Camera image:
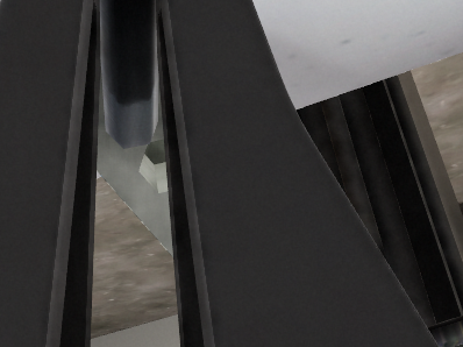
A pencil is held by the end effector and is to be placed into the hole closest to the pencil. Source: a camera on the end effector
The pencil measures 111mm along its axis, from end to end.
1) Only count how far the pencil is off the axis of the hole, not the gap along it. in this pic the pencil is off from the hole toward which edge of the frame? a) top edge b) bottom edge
a
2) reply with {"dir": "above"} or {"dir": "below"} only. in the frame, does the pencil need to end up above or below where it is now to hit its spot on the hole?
{"dir": "below"}
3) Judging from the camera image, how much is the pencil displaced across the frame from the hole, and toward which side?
5.3 mm toward the left
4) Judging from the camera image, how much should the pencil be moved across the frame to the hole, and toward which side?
5.3 mm toward the right
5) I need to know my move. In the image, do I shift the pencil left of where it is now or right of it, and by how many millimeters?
Right of it, 5.3 mm
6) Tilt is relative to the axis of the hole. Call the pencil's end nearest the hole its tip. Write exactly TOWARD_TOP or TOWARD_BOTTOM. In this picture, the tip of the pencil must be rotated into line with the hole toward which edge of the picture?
TOWARD_TOP
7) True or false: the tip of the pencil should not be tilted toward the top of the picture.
False
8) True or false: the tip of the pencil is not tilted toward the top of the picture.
True
